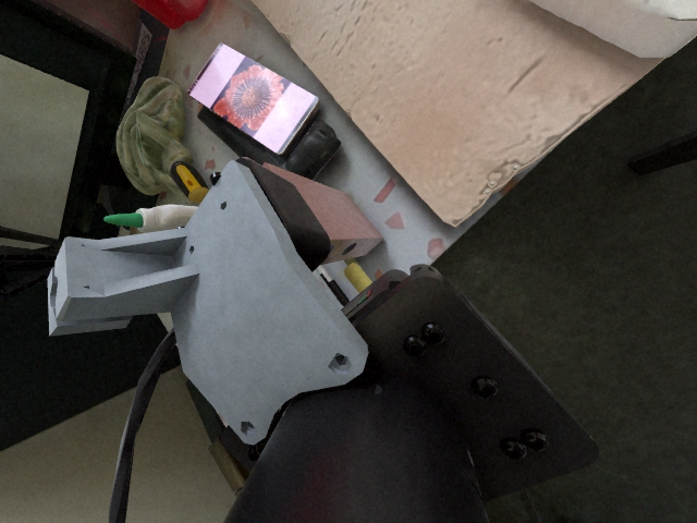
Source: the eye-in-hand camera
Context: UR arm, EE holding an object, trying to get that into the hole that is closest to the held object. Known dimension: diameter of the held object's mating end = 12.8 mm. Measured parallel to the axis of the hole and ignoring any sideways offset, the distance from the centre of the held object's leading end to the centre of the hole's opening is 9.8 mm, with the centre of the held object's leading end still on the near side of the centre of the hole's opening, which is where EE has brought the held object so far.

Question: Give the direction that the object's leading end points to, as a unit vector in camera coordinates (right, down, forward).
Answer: [-0.62, -0.76, 0.21]
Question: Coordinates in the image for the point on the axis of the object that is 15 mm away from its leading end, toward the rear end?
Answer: (361, 282)
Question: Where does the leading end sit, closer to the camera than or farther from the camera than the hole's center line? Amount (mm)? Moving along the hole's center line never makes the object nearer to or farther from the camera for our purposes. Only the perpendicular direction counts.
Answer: Can't tell exactly from this view: somewhere between 7.0 mm closer and 8.0 mm farther. I'd look again from closer, or from another side.
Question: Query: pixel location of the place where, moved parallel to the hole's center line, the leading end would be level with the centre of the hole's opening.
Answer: (340, 256)
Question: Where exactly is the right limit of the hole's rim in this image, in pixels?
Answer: (356, 243)
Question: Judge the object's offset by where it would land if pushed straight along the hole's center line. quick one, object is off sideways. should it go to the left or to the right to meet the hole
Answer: to the right
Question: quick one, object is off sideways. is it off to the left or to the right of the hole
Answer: to the left
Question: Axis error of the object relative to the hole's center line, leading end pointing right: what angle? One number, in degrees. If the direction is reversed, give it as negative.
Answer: -1
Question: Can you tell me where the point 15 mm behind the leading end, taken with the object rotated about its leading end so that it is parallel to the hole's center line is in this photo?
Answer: (361, 282)
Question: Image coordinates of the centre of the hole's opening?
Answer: (349, 249)
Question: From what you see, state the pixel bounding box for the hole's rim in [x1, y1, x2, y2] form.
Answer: [341, 242, 356, 255]
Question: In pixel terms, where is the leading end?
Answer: (348, 266)
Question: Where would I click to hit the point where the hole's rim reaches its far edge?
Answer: (350, 251)
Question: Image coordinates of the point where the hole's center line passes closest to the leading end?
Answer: (357, 259)
